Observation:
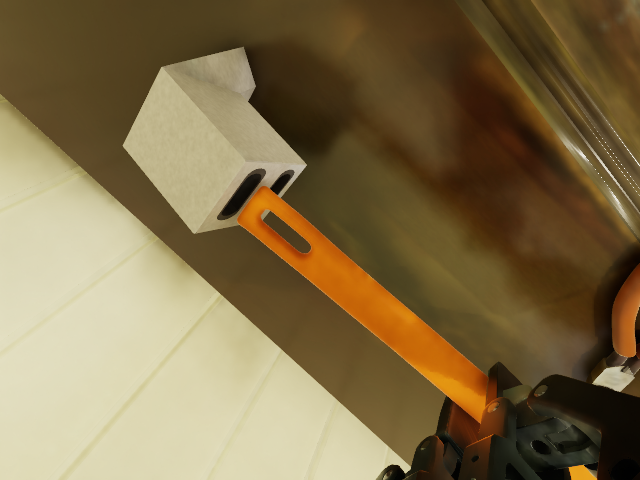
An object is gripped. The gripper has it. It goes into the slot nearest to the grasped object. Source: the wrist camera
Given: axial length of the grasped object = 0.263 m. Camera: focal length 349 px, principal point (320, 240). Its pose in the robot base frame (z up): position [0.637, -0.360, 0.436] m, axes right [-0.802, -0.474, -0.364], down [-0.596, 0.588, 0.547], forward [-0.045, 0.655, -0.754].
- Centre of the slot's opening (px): (241, 195)
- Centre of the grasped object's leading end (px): (248, 202)
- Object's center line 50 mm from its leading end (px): (338, 277)
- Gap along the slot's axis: 4.3 mm
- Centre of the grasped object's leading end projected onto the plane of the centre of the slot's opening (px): (242, 194)
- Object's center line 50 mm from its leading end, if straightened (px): (327, 292)
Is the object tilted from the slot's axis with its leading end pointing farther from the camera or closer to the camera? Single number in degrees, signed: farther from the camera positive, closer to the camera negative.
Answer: -15
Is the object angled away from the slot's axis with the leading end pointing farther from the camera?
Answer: No
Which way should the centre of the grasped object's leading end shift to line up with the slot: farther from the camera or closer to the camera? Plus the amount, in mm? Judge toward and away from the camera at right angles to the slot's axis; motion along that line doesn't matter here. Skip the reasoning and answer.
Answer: Farther, 0.3 mm
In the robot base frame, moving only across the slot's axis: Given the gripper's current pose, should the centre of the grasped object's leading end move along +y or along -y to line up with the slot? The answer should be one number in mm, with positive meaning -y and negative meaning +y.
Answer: -0.4
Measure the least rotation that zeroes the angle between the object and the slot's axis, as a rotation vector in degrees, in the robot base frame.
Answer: [1, 17, 4]
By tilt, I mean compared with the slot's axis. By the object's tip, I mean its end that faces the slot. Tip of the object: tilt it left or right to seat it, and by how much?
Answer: Right by 9°
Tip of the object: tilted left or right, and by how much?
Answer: Left by 9°
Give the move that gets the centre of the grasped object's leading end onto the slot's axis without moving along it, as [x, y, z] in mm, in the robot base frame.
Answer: [0.0, 0.4, 0.0]
